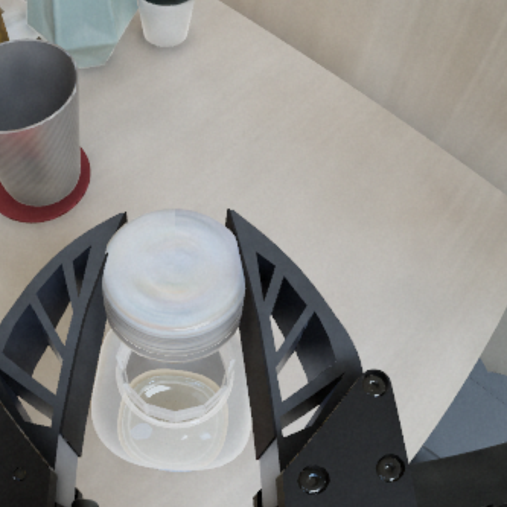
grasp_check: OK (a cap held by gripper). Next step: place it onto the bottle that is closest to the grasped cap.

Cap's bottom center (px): x=174, y=299
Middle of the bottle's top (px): x=175, y=359
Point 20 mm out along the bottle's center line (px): x=176, y=342

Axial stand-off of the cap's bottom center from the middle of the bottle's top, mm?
Can't tell exactly when looking along the axis: probably 0 to 13 mm. A look from the side would help.

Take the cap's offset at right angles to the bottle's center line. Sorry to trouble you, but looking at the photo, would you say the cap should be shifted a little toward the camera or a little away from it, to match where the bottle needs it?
toward

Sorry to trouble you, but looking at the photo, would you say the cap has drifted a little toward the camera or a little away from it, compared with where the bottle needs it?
away

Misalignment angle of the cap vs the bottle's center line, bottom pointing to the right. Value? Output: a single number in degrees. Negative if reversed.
1

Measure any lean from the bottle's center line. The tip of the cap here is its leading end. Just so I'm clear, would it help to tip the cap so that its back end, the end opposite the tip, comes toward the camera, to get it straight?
Yes
